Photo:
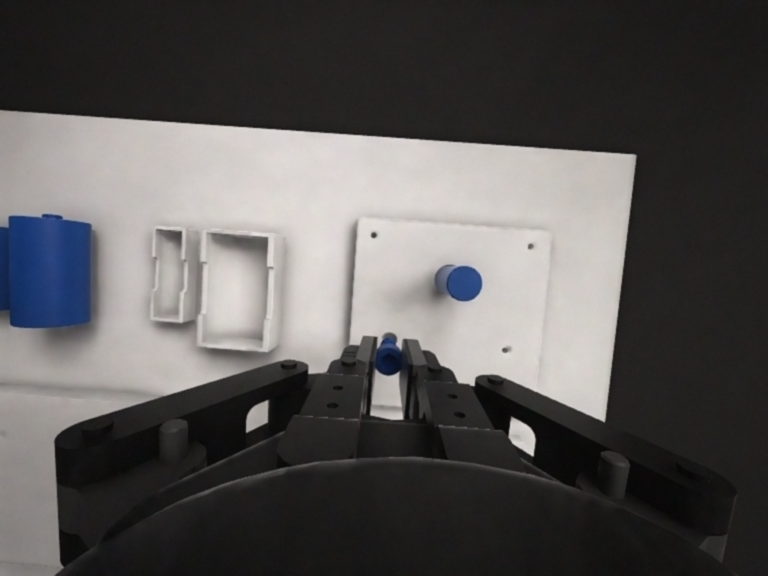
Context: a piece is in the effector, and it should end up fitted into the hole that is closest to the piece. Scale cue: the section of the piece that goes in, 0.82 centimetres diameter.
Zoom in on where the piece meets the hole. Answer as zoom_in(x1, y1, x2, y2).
zoom_in(340, 310, 440, 410)
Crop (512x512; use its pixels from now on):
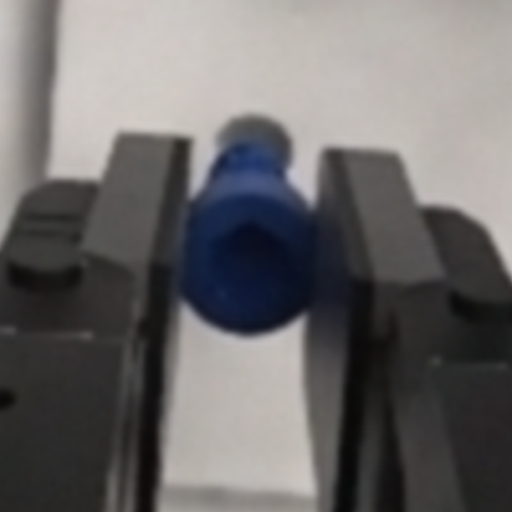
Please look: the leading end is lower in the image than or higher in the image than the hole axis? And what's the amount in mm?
Higher, 2 mm
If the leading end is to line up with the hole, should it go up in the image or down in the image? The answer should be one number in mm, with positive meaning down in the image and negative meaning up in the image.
2
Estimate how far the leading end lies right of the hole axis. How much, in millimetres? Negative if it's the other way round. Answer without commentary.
0
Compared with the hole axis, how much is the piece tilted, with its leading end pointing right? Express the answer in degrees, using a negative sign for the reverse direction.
-1
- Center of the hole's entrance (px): (252, 154)
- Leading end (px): (247, 181)
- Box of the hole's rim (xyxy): [212, 115, 291, 194]
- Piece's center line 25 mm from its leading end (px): (249, 254)
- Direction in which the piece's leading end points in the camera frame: [0.01, -0.09, 1.00]
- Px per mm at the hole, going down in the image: 8.6
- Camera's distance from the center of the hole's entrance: 20.1 cm
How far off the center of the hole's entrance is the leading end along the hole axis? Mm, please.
Hard to tell from nearly end-on: roughly 5 to 26 mm. A side view would help.
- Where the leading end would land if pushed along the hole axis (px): (248, 141)
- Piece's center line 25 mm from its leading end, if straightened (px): (246, 246)
